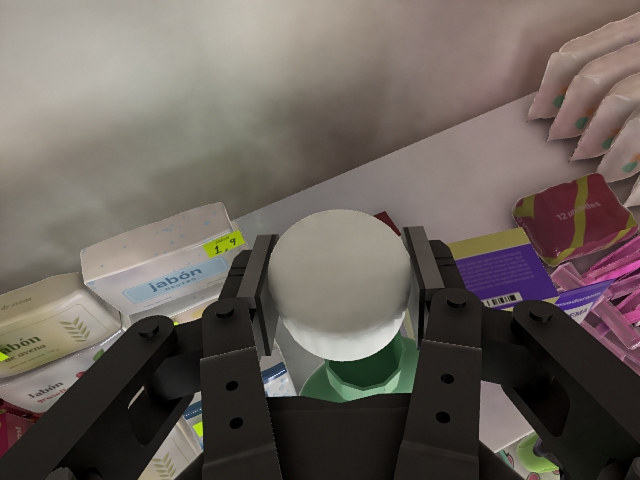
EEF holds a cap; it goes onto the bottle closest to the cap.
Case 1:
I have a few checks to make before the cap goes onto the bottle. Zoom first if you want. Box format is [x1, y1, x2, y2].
[250, 200, 470, 420]
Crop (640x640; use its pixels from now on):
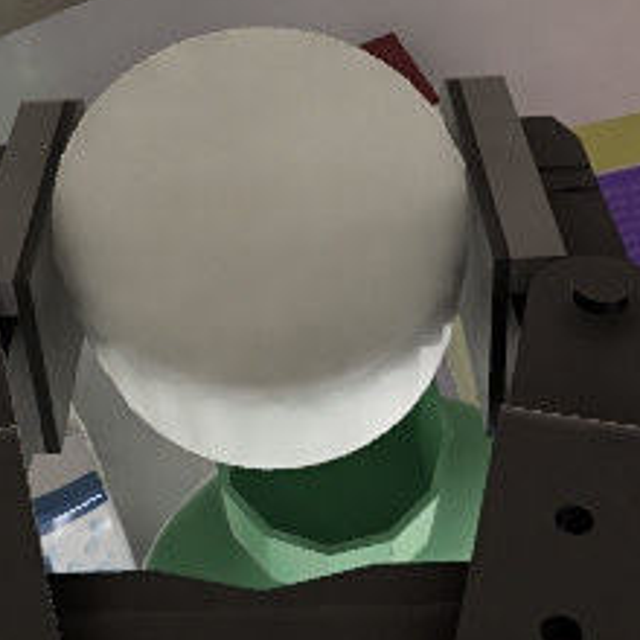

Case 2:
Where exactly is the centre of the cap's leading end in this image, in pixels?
(270, 297)

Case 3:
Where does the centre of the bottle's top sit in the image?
(329, 432)

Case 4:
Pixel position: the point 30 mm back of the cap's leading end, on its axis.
(261, 211)

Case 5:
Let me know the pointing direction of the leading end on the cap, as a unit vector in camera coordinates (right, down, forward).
[0.08, 0.41, 0.91]

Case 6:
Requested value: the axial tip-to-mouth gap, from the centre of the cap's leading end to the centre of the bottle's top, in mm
52.5 mm

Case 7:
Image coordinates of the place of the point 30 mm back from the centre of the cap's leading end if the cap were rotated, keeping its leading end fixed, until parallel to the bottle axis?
(258, 179)

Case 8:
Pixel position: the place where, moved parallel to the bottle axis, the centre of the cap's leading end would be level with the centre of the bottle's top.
(283, 434)

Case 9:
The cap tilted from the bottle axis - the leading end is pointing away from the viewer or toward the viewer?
away

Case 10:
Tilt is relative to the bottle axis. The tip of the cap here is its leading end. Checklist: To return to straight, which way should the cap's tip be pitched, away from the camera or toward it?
The tip should be pitched 7° toward the camera.
